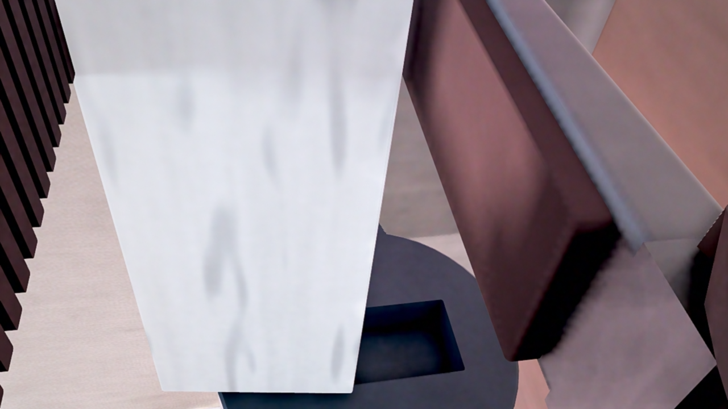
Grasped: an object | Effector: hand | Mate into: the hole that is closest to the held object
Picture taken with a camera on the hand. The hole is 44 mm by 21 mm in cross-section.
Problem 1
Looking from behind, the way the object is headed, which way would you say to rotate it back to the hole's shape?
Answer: Counterclockwise.

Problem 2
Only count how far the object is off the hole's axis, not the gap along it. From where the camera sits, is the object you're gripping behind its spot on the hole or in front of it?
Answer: In front

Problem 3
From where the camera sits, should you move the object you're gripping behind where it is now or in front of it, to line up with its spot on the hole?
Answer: Behind

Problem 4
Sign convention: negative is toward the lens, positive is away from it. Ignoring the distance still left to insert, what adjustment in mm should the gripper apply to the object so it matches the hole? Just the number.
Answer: 4

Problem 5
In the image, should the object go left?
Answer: No

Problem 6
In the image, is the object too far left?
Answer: Yes
